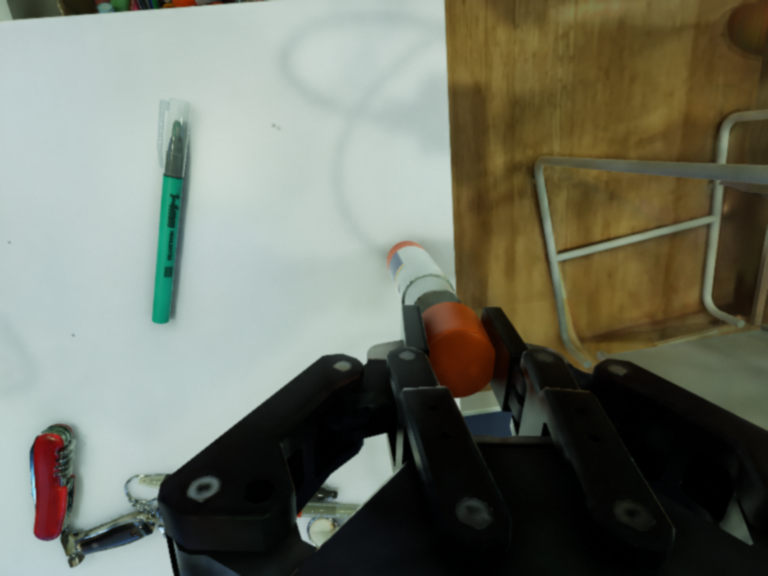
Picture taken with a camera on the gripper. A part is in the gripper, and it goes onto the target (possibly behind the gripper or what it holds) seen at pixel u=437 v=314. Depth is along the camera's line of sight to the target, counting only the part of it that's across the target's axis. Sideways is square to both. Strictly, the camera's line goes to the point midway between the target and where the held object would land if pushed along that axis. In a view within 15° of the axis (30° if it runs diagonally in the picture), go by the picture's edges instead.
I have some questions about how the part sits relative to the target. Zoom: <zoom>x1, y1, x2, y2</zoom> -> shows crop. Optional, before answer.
<zoom>360, 240, 500, 380</zoom>
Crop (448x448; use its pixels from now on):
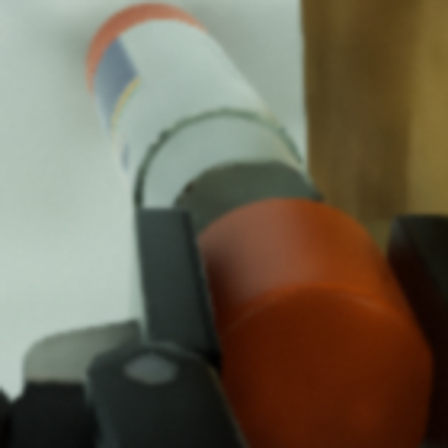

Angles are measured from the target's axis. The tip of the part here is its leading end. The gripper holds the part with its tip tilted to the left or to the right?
The tip is tilted to the right.

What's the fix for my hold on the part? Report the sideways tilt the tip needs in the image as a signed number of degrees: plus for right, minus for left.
-5°

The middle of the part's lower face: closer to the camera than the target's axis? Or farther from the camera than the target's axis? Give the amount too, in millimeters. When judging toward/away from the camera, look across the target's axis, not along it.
0 mm
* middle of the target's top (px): (247, 238)
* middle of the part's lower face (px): (281, 300)
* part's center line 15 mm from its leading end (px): (299, 356)
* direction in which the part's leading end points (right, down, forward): [0.00, -0.33, 0.94]
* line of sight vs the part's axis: 27°
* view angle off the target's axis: 25°
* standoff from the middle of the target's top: 22 mm
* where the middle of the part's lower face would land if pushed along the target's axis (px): (245, 237)
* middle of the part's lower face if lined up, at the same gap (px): (282, 302)
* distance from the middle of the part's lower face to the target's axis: 0 mm
